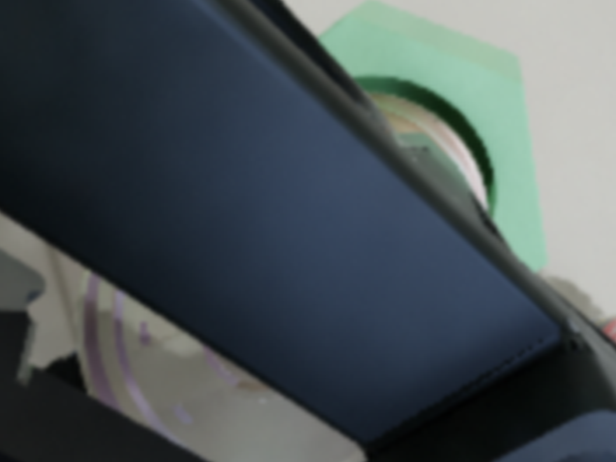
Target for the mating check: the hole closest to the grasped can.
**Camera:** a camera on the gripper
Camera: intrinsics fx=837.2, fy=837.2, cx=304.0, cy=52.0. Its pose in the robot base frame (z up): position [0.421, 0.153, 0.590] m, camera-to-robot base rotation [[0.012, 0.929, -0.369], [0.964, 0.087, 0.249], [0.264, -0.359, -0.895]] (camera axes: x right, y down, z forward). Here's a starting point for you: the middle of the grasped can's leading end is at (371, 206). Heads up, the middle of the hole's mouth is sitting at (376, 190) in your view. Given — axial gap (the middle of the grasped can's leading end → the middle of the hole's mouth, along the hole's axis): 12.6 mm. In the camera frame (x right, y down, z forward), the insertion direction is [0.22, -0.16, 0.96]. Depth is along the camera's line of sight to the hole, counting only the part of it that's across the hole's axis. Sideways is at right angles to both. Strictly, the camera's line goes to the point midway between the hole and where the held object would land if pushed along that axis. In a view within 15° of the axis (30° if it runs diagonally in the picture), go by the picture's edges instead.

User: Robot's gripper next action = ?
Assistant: Tilt the grasped can's rear end 7° to the right, pivoting on its leading end. Then slide it straight in.

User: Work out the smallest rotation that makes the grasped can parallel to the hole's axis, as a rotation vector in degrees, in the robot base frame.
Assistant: [-4, 3, 5]

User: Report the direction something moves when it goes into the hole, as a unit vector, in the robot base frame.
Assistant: [-0.50, 0.43, -0.75]

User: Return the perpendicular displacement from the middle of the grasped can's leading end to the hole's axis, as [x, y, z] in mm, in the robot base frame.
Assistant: [0.3, -0.4, -0.4]

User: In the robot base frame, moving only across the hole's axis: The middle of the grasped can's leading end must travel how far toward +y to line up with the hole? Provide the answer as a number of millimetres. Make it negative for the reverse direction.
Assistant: -0.4
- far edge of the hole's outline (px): (334, 289)
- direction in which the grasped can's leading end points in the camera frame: [0.31, -0.08, 0.95]
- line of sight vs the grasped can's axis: 20°
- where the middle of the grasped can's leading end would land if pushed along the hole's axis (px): (378, 189)
